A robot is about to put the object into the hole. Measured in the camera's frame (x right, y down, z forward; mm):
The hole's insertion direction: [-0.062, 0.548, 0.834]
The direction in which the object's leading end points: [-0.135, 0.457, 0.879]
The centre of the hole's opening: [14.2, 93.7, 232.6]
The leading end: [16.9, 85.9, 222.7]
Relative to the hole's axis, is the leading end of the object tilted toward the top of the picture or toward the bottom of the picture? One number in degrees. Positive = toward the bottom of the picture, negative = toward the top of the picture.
-6

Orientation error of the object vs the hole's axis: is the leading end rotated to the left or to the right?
left

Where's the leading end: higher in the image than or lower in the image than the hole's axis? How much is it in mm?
higher, 1.1 mm

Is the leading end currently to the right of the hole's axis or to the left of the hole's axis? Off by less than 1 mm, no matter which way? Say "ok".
right
